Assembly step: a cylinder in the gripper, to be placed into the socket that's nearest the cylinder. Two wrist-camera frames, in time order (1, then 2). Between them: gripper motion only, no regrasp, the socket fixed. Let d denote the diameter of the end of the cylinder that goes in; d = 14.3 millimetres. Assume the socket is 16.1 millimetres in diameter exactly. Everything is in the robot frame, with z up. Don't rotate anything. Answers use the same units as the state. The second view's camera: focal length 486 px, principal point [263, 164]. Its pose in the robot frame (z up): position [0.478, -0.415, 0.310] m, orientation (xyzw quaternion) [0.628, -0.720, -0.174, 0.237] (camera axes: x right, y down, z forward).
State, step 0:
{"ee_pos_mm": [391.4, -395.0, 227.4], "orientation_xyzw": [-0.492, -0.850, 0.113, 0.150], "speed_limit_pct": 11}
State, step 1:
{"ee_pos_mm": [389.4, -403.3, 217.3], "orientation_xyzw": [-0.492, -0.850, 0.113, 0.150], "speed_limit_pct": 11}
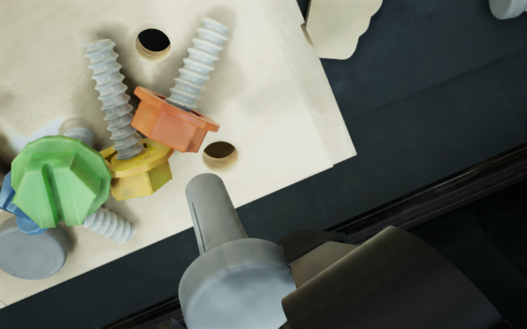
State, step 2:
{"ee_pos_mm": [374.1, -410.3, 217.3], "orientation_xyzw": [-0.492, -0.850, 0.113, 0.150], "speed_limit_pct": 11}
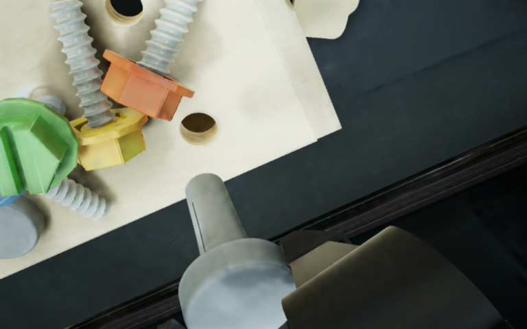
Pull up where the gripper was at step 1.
[389.4, -403.3, 217.3]
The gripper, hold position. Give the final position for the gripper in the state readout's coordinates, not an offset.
[374.1, -410.3, 217.3]
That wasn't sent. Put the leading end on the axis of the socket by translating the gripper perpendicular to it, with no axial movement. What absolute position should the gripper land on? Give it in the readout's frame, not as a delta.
[374.9, -408.8, 217.3]
